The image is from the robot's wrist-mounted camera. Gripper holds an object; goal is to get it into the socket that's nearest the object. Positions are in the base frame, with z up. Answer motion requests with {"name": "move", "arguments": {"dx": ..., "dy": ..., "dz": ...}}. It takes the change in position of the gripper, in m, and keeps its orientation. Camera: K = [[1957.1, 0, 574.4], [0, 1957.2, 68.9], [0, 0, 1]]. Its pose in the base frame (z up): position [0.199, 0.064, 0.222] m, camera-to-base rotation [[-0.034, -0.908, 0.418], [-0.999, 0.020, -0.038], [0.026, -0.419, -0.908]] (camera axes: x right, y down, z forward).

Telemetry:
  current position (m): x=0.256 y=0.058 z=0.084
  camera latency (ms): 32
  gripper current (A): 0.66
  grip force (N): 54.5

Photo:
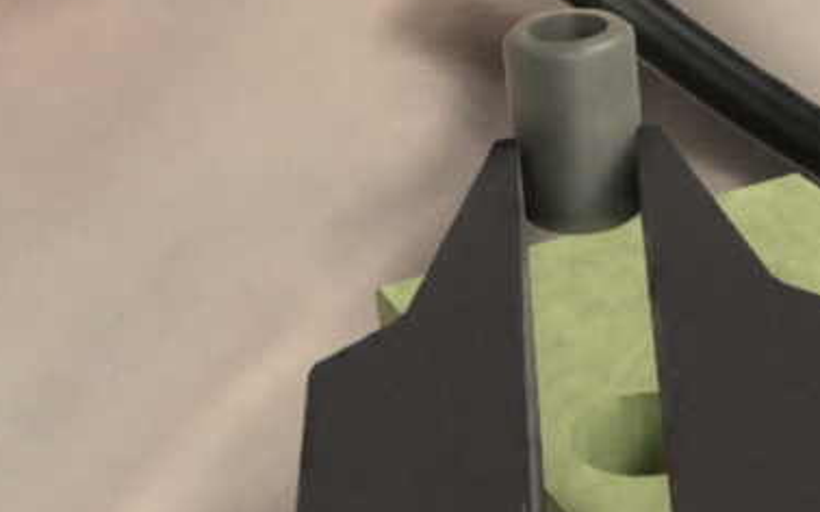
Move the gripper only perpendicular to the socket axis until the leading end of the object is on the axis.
{"name": "move", "arguments": {"dx": -0.001, "dy": -0.003, "dz": 0.001}}
